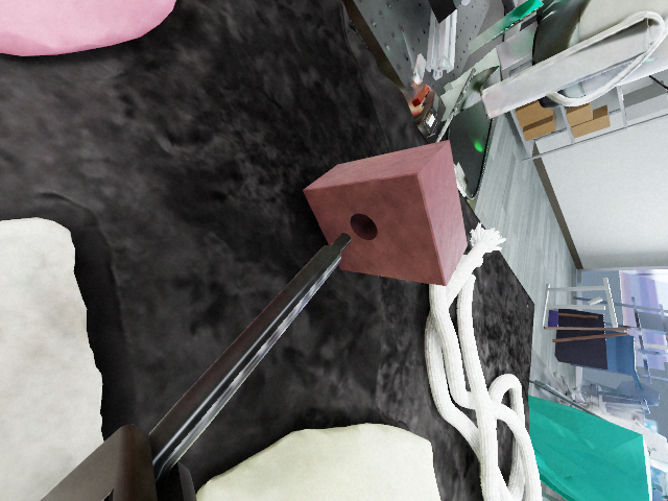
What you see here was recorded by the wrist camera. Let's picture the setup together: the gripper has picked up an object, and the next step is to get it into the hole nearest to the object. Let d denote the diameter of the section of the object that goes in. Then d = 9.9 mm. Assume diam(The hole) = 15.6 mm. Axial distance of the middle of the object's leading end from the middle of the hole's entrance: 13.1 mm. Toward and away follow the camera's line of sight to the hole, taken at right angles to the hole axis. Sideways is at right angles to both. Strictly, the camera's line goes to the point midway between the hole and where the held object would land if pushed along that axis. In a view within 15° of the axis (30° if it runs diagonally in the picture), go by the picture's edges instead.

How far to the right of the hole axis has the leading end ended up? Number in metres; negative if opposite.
-0.0025
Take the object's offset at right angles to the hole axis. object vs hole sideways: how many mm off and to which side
2.5 mm, left
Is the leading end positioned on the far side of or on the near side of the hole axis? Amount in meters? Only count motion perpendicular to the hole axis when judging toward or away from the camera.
0.0007 m to the near side
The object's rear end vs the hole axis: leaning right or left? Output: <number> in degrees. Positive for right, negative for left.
2
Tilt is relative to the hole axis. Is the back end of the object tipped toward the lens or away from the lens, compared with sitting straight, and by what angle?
Toward the lens, 7°
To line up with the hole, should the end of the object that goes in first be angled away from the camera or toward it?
toward
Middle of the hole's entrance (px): (363, 227)
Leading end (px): (345, 238)
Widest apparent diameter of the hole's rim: 32 px
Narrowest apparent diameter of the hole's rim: 21 px
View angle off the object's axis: 46°
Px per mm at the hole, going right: 2.0
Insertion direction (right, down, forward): [0.58, -0.60, 0.55]
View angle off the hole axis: 49°
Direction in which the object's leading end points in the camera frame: [0.50, -0.57, 0.65]
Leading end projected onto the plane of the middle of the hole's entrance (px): (360, 223)
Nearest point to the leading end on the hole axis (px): (348, 242)
